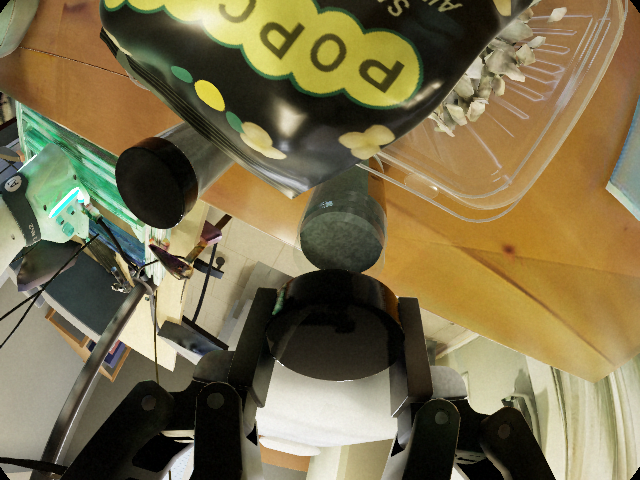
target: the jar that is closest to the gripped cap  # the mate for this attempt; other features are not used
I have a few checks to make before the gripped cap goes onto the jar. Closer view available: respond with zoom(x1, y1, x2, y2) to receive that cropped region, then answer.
zoom(210, 170, 450, 410)
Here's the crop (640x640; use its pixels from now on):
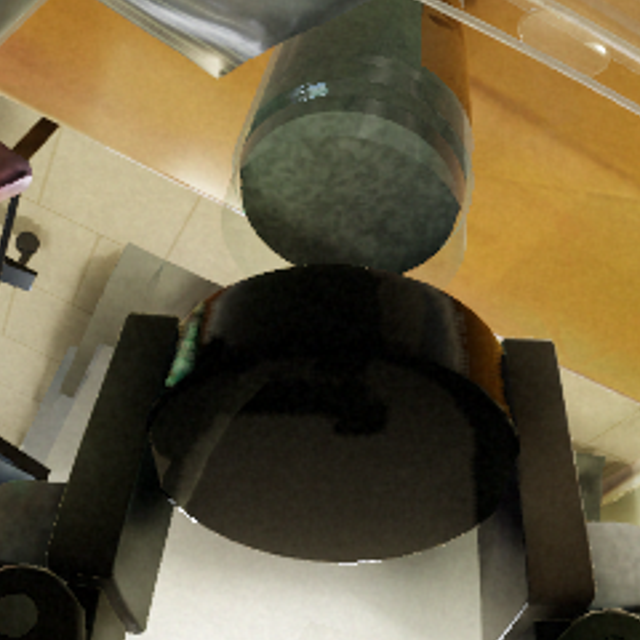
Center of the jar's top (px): [347, 204]
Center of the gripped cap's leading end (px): [335, 396]
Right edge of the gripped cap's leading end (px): [502, 411]
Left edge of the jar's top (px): [238, 187]
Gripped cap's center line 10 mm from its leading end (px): [331, 459]
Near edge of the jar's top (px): [360, 111]
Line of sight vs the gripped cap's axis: 49.4 deg
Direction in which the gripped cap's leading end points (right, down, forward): [0.09, -0.54, 0.84]
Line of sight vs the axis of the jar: 40.4 deg
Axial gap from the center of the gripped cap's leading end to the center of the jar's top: 38 mm
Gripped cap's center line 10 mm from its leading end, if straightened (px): [324, 463]
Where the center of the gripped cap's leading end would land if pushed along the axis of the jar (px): [364, 205]
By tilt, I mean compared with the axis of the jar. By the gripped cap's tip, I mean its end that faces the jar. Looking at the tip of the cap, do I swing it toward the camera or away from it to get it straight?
Toward
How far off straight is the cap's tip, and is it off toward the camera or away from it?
6.4°, away from the camera
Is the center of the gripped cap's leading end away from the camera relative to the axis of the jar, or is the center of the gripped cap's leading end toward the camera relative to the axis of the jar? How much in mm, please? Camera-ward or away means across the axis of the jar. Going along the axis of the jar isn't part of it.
0 mm
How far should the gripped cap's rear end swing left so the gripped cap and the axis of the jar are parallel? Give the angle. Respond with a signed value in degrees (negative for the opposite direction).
3.8
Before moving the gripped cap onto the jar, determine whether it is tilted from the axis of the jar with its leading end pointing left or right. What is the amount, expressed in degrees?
3.8 deg left
